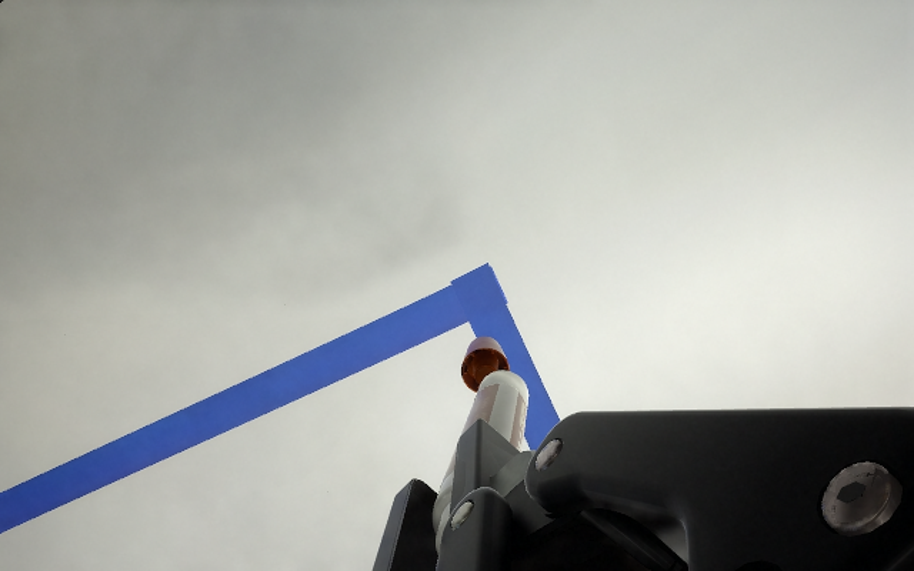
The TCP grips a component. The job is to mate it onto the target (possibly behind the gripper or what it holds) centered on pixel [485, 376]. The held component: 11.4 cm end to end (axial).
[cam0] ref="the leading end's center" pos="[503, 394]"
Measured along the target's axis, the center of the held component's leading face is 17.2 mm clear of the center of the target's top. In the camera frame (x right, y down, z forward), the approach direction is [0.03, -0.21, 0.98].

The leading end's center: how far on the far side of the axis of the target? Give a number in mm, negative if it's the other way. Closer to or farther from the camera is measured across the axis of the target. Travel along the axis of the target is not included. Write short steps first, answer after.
Leading end at [503, 394], target at [485, 376]
Gap along the axis ≈ 17.2 mm
Pushed straight on, it lands at [501, 377]
Its miss has a component of 2.2 px further from the camera
Scale that way ≈ 2.48 px/mm
Offset = 2.2 / 2.48 = 0.9 mm
Answer: 0.9
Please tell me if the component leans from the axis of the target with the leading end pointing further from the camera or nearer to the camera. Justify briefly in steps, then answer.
If it were straight, the component would be seen about 22° from end-on
It's seen about 17° from end-on
Its back end leans 22 - 17 = 5° nearer to the camera, so its leading end points further from the camera
Answer: Further
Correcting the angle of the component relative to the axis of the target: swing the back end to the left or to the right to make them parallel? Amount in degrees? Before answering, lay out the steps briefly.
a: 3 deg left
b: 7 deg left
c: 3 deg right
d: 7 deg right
Leading end at [503, 394]
30 mm back along its center line: [496, 423]
If it were straight, that would be at [508, 432]
The difference has a component of 11.0 px to the left
At about 3.27 px/mm, that's 11.0 / 3.27 = 3.4 mm
Its back end leans asin(3.4 / 30) = 7° that way, so its leading end points to the right
Answer: d
